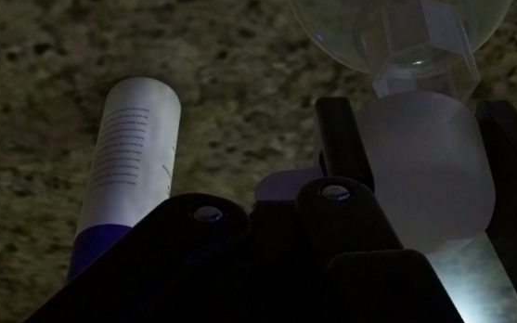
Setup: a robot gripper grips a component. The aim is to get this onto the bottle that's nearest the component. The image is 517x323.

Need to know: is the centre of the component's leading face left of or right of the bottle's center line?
left
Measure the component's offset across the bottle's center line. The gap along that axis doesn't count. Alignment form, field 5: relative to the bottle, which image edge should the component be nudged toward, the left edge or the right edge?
Right edge
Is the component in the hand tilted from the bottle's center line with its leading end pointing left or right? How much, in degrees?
0 degrees
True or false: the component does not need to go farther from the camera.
True
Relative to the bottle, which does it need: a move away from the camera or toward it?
toward
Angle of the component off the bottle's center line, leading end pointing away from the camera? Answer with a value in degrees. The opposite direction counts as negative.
1
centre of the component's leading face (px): [409, 142]
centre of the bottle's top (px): [426, 82]
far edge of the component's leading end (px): [420, 188]
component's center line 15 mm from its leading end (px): [419, 198]
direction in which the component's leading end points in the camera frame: [0.04, -0.62, 0.78]
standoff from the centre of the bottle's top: 15.0 mm
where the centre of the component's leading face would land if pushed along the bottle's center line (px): [399, 92]
